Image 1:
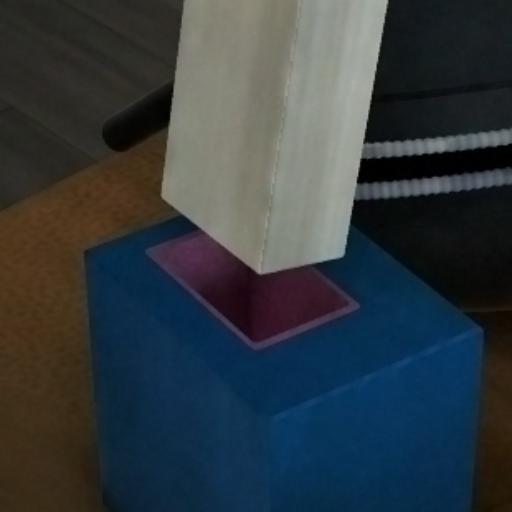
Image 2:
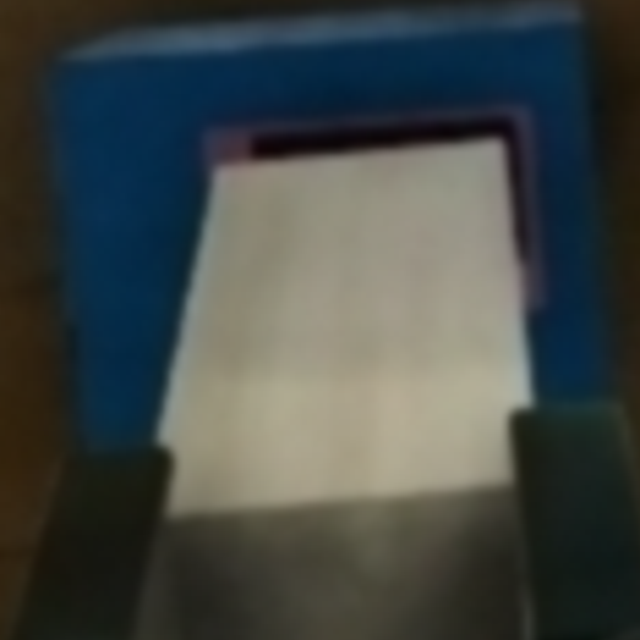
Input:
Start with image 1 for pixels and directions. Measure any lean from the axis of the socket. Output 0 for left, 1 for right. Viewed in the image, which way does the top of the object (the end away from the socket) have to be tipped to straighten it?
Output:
0
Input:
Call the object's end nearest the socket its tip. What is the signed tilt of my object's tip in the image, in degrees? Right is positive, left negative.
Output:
-8°
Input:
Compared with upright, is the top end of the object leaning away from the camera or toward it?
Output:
away
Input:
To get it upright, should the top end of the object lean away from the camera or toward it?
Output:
toward
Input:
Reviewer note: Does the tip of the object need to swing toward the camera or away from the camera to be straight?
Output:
The tip needs to swing 7° away from the camera.
